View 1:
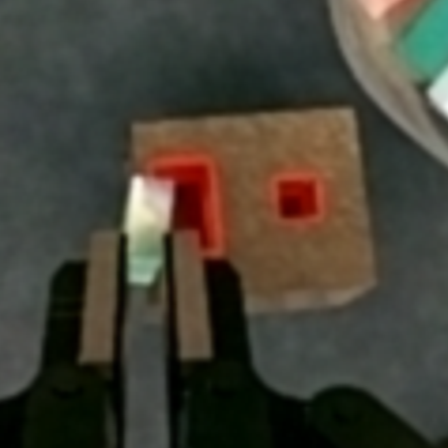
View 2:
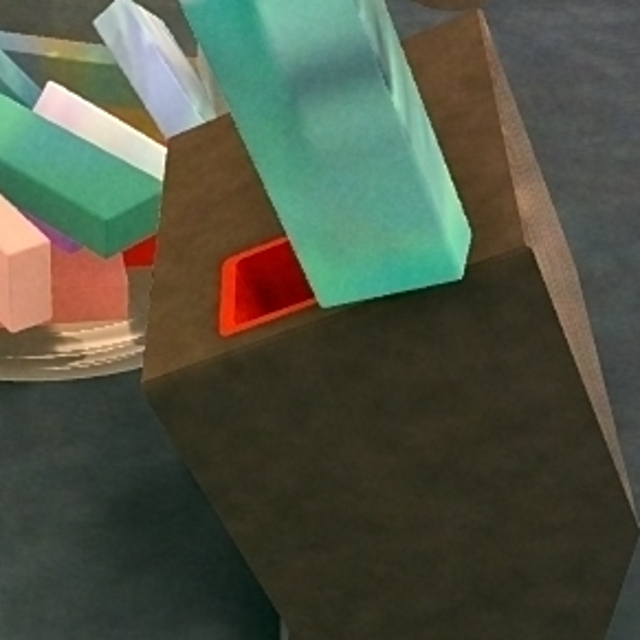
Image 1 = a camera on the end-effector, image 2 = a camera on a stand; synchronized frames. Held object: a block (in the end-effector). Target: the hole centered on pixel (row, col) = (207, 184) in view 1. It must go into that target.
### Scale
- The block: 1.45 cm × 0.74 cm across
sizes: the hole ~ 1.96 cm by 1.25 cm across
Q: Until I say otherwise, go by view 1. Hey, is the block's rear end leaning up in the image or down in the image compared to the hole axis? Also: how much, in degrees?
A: down, 1 deg

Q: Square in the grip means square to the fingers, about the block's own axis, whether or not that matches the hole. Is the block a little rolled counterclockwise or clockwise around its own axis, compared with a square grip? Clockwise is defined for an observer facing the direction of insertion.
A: clockwise

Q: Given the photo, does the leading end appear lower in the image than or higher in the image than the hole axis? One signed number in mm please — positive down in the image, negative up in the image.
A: 10.1

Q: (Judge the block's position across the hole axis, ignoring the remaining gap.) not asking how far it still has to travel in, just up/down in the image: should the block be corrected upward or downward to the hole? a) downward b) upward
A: b

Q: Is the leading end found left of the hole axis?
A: yes

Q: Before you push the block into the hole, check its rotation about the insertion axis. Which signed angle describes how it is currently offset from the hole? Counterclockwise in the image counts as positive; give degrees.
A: -12°

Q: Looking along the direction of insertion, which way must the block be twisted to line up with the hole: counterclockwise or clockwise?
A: counterclockwise
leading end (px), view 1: [137, 249]
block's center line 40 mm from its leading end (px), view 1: [148, 218]
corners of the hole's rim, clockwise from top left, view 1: [153, 167], [207, 163], [217, 248], [161, 253]
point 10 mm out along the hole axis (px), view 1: [188, 198]
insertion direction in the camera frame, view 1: [-0.07, 0.15, 0.99]
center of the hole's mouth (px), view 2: [319, 261]
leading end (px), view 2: [396, 273]
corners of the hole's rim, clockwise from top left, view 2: [236, 260], [404, 196], [411, 262], [233, 326]
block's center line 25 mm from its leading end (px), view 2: [302, 48]
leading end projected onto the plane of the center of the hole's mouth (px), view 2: [406, 296]
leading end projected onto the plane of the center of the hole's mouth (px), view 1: [136, 251]

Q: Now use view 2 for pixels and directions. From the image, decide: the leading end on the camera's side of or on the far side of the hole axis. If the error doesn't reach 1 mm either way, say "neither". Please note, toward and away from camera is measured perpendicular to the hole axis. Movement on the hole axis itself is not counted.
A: camera's side

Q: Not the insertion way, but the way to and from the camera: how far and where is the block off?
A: 13.3 mm too close to the camera
